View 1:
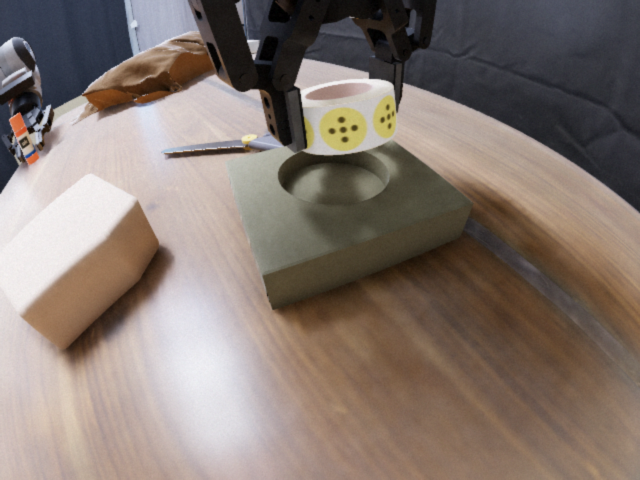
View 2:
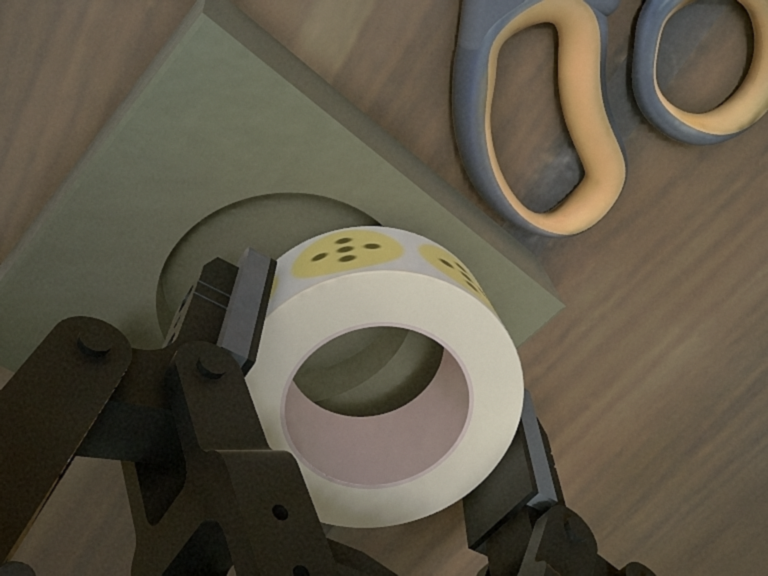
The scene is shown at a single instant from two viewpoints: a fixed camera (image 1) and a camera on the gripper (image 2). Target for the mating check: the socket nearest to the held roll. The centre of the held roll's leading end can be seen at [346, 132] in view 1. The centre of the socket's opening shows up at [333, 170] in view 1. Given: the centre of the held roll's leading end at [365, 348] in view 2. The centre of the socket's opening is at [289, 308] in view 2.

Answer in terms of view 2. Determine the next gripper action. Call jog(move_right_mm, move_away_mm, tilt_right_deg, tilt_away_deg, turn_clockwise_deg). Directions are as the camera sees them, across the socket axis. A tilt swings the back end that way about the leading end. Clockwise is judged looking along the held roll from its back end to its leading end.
jog(-17.7, -2.1, 0, 11, 0)
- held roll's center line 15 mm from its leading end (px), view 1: [342, 110]
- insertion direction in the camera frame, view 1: [0.02, 0.70, 0.71]
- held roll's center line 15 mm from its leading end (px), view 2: [372, 379]
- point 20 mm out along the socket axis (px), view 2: [292, 356]
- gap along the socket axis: 18.0 mm
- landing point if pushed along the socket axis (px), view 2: [357, 306]
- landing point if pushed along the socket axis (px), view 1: [345, 158]
